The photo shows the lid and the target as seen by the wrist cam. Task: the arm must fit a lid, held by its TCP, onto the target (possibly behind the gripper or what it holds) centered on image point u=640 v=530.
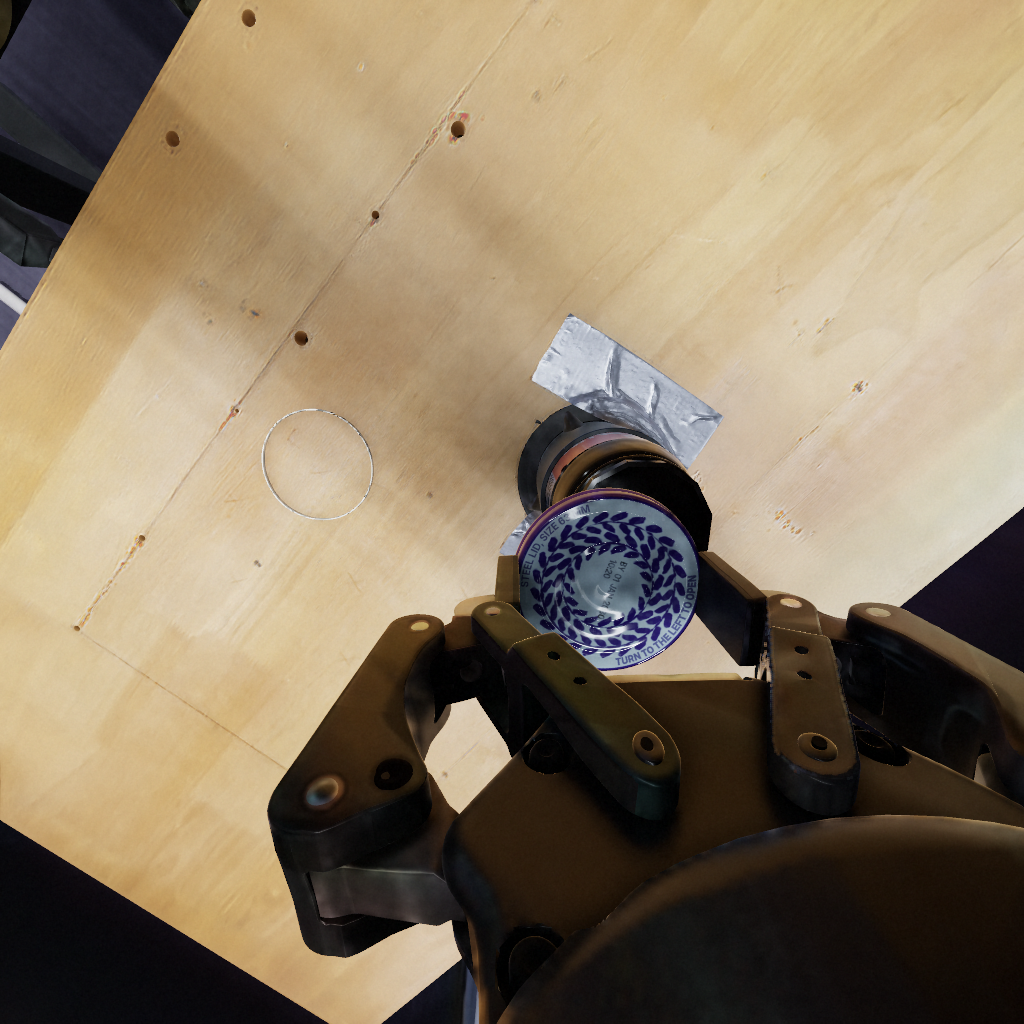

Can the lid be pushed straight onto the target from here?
No. Tilt the lid's rear end 2° left, pivoting on its leading end. Shift the lid 20 mm right and 10 mm up in the image. Then slide it straight on.
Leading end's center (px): (603, 578)
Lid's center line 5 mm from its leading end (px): (606, 583)
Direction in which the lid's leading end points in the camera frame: [-0.01, -0.23, 0.97]
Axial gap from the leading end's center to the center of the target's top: 29 mm
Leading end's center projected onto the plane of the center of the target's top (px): (592, 552)
